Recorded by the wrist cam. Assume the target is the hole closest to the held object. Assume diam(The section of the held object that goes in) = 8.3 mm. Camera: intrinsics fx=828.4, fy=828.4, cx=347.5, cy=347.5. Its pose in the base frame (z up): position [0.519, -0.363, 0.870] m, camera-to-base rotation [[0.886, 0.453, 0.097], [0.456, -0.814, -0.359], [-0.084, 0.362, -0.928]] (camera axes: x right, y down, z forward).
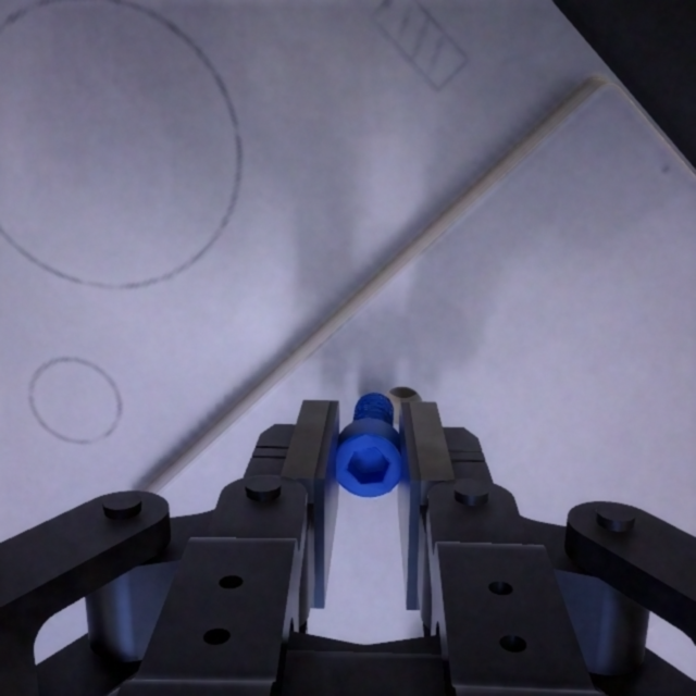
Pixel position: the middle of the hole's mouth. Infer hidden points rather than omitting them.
[402, 406]
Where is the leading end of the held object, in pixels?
[374, 410]
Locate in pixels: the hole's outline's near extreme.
[403, 387]
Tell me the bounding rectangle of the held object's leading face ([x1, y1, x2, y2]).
[354, 392, 393, 428]
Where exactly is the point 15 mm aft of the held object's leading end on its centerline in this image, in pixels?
[370, 438]
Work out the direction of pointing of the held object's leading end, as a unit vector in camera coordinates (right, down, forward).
[0.08, -0.29, 0.95]
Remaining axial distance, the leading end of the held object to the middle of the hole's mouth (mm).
5 mm
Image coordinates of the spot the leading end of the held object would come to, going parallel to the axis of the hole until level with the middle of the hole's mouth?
[375, 401]
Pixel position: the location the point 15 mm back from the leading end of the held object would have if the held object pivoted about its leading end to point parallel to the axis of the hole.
[370, 443]
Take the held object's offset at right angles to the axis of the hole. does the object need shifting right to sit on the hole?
yes
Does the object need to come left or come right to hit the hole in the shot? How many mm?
Right, 6 mm
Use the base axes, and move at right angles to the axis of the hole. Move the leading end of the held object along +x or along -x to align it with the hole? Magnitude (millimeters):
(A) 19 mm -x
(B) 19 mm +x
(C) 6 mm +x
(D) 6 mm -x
C
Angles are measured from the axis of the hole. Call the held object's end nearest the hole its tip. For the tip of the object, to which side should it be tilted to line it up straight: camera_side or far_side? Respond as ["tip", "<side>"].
["tip", "camera_side"]
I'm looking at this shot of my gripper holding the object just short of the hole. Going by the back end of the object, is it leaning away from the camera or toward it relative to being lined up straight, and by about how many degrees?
Toward the camera, 4°
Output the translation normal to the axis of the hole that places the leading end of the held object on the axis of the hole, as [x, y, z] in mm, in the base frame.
[5.6, 1.8, 0.0]
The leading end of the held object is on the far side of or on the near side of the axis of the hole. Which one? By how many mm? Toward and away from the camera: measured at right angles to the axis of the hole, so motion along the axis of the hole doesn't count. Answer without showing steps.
1 mm to the near side
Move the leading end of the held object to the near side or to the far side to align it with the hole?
Far side
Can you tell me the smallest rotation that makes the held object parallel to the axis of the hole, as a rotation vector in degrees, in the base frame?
[4, 2, 0]
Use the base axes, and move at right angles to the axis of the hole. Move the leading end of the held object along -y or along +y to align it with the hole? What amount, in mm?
2 mm +y
